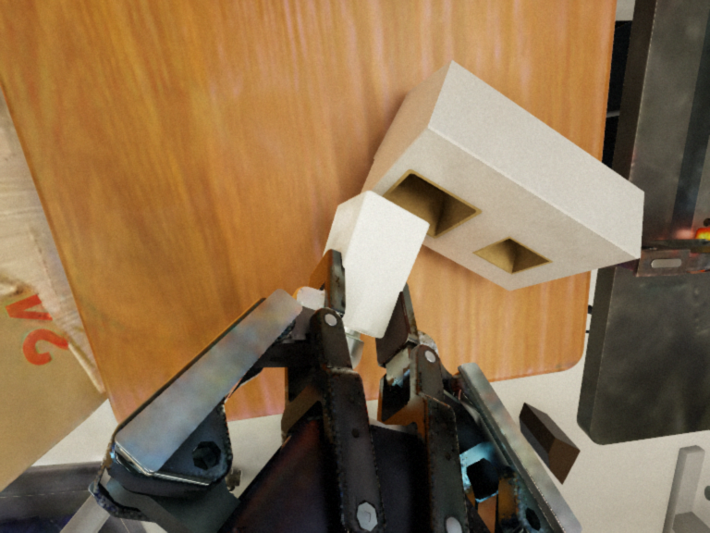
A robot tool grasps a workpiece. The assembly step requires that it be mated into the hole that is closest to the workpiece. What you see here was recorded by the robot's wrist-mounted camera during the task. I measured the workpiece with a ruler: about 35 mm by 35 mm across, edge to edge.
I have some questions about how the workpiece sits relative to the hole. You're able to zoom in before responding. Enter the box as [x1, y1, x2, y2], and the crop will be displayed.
[240, 100, 530, 390]
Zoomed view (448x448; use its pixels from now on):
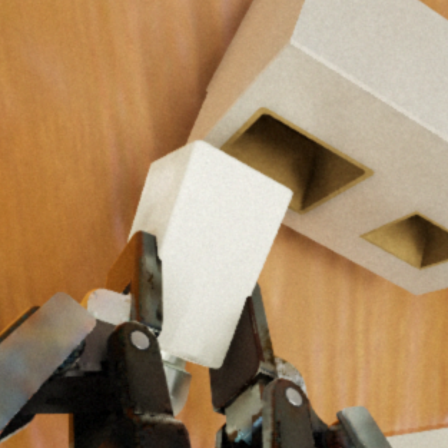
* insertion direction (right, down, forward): [0.34, -0.87, 0.37]
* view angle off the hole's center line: 56 deg
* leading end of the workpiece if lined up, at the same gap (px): (276, 191)
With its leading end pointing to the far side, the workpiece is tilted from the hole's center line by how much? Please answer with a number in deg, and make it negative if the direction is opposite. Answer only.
-10
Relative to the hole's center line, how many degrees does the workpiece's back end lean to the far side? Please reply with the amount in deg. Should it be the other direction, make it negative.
+10
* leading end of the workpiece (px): (219, 175)
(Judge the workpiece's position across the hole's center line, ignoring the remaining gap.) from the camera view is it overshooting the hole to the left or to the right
to the left
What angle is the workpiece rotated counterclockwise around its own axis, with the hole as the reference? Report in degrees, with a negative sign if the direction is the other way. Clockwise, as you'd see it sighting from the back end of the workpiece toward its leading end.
-8
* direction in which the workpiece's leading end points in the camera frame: [0.33, -0.92, 0.19]
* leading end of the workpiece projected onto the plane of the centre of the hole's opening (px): (228, 151)
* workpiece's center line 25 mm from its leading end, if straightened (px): (193, 243)
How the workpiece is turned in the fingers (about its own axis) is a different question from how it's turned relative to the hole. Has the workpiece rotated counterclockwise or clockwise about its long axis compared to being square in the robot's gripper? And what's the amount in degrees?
2 deg clockwise
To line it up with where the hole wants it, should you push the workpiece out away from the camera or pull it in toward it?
Pull in
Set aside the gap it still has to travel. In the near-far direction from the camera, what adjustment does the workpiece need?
Move it nearer the camera.
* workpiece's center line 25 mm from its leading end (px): (193, 248)
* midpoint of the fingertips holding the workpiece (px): (184, 276)
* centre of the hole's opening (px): (284, 167)
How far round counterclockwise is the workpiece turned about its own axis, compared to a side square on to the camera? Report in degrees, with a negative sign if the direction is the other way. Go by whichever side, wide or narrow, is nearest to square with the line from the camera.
-24
